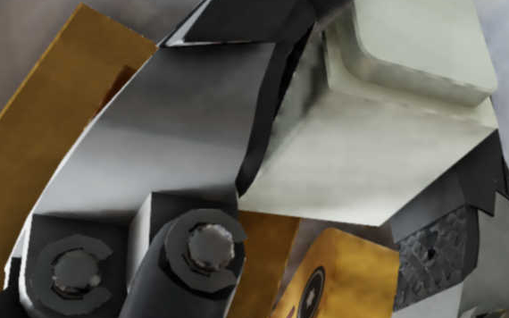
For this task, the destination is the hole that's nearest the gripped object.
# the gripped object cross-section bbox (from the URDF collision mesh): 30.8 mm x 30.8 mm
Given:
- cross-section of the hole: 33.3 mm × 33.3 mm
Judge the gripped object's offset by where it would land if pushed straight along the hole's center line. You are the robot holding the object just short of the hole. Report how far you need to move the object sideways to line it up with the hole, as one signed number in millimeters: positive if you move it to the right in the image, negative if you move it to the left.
-20.4 mm
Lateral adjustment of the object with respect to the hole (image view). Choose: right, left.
Left
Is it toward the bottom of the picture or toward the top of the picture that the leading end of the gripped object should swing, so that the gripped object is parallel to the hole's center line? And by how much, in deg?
8° up
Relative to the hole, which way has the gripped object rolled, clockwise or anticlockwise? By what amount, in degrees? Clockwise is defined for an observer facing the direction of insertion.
20° anticlockwise
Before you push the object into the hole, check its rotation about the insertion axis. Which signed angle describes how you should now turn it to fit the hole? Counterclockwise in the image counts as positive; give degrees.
-20°
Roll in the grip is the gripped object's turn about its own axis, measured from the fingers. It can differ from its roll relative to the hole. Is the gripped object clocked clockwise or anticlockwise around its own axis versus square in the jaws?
anticlockwise
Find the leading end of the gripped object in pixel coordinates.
[301, 146]
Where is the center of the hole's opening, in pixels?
[165, 166]
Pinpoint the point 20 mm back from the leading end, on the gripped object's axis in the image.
[352, 88]
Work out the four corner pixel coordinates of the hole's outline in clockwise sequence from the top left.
[123, 63], [265, 139], [210, 277], [38, 201]
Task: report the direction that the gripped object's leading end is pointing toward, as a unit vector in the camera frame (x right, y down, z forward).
[-0.53, 0.55, 0.64]
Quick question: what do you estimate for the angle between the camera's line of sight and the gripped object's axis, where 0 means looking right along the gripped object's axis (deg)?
42
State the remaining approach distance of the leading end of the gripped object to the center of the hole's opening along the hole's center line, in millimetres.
18.6 mm
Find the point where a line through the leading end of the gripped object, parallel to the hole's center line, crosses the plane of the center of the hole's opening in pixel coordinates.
[262, 180]
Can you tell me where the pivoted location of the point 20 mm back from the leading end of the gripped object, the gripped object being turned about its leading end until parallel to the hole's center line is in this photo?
[353, 101]
